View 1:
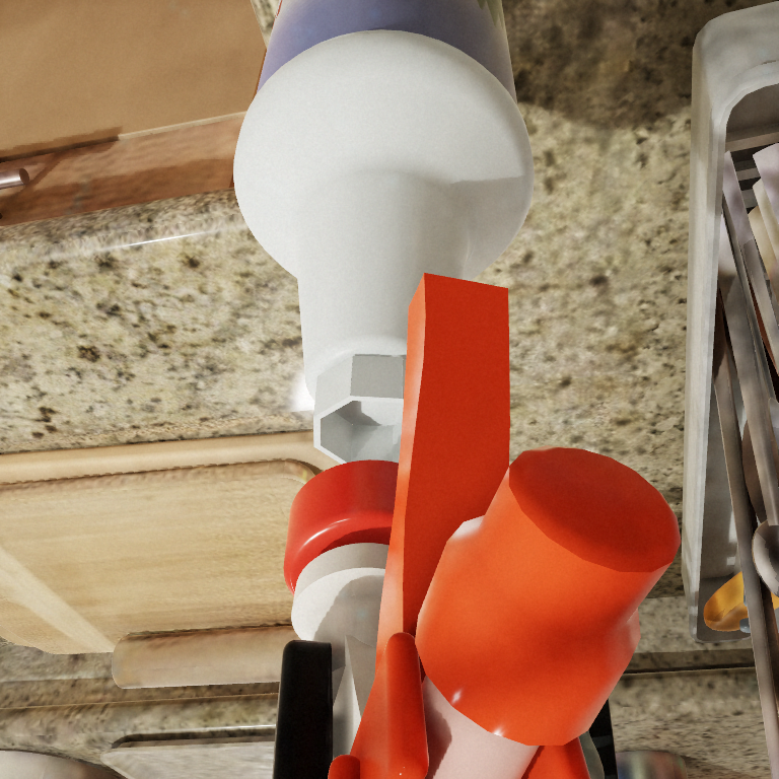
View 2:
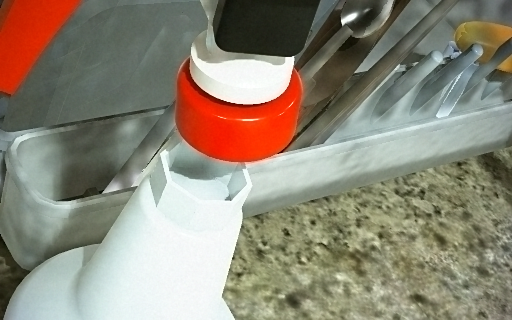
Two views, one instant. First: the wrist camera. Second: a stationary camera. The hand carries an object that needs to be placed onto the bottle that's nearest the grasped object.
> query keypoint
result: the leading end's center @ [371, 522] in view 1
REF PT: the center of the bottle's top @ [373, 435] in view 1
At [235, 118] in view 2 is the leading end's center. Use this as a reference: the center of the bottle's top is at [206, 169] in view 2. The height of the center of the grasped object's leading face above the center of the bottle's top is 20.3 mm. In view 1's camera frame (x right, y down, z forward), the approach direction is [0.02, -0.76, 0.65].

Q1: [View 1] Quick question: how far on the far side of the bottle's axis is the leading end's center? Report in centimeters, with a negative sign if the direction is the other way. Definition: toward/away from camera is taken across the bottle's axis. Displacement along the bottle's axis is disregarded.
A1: 0.2
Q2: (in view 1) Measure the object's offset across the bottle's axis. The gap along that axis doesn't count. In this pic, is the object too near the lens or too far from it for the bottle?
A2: Too far
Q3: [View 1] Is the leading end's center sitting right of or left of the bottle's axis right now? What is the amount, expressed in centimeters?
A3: 0.0 cm
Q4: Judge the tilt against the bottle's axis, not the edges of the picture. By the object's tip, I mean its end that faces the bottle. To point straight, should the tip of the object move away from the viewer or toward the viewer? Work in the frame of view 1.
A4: toward
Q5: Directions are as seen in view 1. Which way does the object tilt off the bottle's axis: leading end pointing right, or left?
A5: left
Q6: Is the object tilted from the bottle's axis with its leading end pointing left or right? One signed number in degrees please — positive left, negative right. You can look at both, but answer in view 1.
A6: 2
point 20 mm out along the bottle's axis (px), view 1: [370, 515]
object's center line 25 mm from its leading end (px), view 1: [372, 624]
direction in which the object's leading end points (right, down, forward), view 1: [-0.02, -0.59, 0.81]
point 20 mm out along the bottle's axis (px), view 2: [229, 119]
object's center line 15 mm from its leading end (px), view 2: [240, 76]
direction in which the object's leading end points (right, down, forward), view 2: [-0.10, 0.69, 0.71]
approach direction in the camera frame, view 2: [-0.34, 0.68, 0.65]
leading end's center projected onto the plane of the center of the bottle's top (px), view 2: [212, 169]
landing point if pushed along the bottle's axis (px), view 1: [374, 440]
